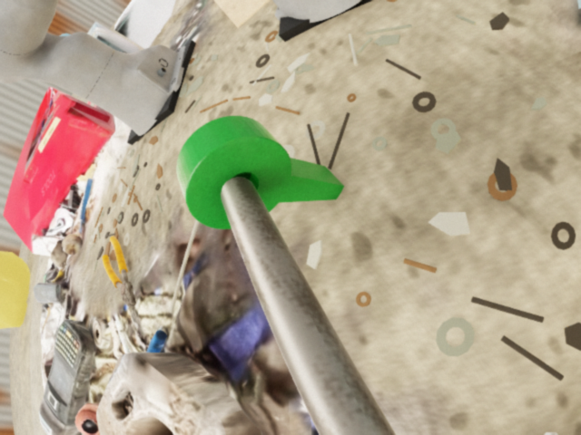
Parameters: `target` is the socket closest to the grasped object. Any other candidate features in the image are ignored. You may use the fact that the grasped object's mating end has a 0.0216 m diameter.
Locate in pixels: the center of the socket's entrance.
(242, 187)
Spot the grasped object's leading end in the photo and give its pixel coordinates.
(236, 190)
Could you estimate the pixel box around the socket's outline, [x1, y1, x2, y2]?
[224, 172, 258, 202]
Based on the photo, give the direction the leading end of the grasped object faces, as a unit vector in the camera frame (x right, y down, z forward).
[-0.37, -0.59, 0.72]
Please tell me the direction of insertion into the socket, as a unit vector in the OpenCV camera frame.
[-0.46, -0.65, 0.60]
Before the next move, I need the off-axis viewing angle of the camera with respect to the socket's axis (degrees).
43.5
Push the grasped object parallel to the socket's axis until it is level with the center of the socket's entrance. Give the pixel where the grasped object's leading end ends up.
(235, 188)
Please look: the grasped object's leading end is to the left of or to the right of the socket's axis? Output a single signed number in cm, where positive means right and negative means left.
-0.37
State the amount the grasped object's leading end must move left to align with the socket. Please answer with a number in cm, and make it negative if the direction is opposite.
-0.37
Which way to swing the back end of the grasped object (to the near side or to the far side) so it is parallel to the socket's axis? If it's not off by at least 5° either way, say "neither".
far side
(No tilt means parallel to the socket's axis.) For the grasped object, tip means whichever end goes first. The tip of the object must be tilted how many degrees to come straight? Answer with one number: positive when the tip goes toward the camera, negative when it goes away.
+8.7°
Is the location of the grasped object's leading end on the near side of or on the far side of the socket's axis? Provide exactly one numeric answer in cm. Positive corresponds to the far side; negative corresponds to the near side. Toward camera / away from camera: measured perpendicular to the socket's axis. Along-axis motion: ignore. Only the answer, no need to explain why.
-0.24
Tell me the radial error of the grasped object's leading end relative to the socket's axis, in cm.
0.44
